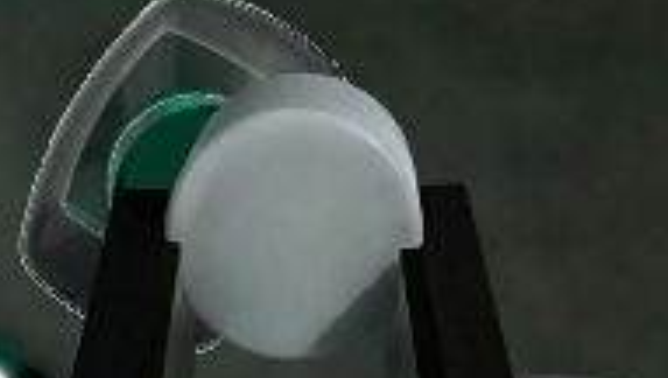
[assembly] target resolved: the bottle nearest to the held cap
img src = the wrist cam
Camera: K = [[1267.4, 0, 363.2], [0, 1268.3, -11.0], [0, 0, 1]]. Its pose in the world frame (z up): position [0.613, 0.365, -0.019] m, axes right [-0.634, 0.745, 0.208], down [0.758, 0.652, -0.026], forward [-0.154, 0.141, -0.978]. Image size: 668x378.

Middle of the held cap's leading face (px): [301, 184]
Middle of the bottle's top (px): [209, 201]
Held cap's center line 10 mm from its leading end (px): [297, 212]
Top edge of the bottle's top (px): [209, 104]
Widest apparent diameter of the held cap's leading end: 227 px
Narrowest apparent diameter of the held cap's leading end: 220 px
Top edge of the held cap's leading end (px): [301, 72]
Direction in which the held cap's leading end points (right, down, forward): [-0.01, -0.11, 0.99]
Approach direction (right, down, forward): [-0.21, 0.03, 0.98]
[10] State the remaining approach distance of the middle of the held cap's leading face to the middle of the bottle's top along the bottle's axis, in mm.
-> Hard to tell from nearly end-on: probably 0 to 12 mm. A look from the side would help.
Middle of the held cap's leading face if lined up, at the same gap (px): [214, 207]
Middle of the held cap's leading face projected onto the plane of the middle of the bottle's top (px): [294, 178]
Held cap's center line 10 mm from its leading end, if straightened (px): [318, 197]
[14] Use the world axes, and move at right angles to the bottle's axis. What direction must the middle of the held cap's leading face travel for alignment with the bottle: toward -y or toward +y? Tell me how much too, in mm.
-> -y, 5 mm
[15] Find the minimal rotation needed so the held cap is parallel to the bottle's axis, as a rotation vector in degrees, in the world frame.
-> [-4, -13, 0]
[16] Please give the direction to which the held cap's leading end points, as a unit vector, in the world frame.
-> [-0.23, 0.06, -0.97]
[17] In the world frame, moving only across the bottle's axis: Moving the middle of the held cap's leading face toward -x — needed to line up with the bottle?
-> No
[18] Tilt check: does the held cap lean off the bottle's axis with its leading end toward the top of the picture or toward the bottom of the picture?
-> Up
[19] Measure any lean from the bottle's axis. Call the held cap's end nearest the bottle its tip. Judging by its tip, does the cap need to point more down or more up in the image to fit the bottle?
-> down
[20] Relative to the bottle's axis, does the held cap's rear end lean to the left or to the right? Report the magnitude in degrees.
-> Left, 11 degrees
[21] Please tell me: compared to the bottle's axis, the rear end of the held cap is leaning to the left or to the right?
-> Left
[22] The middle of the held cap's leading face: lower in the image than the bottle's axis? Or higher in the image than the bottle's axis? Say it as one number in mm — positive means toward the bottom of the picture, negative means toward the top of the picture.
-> -2
